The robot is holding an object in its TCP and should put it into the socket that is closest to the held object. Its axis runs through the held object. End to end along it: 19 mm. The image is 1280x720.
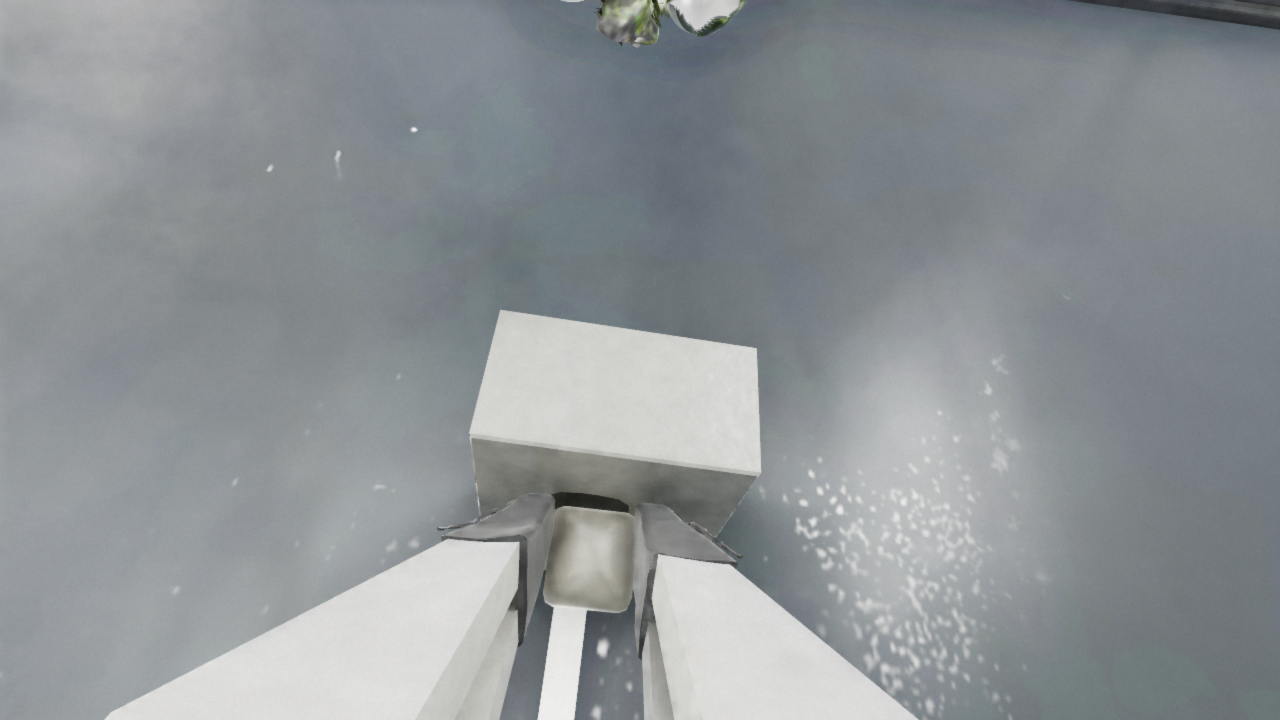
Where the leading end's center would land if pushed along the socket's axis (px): (596, 506)
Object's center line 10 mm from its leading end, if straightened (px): (590, 559)

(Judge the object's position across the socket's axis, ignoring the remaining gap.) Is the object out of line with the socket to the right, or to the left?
right

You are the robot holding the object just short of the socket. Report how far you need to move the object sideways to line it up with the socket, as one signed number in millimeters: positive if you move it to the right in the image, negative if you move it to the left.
-1.9 mm
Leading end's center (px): (595, 512)

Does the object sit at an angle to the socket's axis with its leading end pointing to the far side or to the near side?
Near side

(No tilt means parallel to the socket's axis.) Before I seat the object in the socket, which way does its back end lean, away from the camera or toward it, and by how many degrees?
Away from the camera, by 3 degrees.
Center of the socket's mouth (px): (587, 505)
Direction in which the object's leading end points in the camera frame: [0.06, -0.84, 0.54]
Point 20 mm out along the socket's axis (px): (575, 602)
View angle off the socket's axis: 67°
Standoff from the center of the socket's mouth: 1.4 mm

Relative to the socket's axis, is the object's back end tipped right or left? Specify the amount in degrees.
1° right
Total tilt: 3°
